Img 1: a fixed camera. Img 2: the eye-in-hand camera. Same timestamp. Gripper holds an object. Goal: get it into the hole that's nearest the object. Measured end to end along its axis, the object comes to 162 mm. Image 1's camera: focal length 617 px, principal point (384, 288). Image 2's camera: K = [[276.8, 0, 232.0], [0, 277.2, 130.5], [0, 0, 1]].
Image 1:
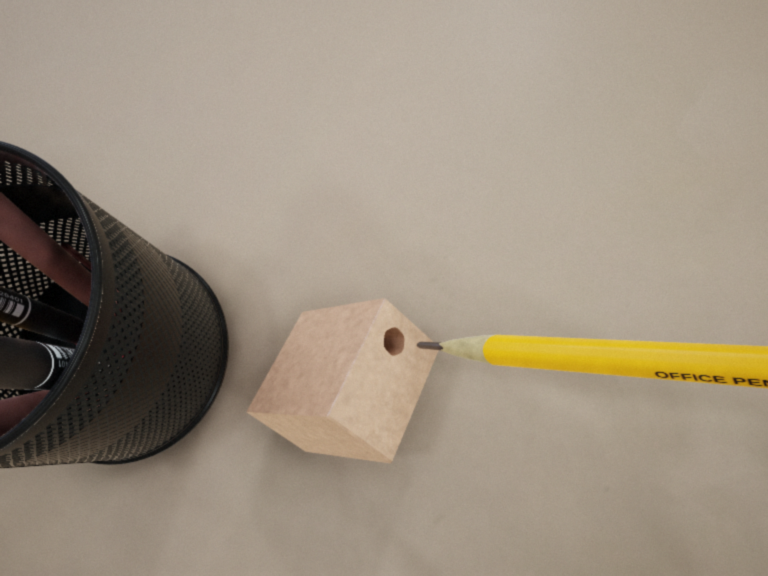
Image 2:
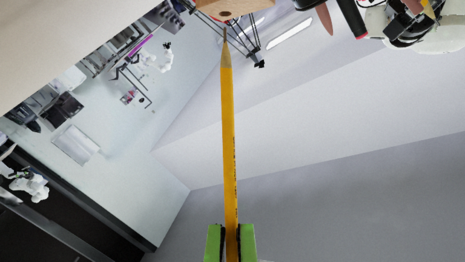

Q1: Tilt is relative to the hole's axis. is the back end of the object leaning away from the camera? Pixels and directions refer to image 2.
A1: no
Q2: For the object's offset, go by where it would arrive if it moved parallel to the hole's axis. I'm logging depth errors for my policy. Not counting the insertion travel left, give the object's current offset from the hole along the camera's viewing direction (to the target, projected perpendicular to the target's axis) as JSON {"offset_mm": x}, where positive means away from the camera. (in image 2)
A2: {"offset_mm": -1.7}
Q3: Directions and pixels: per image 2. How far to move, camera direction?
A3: 1.7 mm away from the camera.
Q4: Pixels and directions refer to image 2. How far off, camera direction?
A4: 1.7 mm too close to the camera.
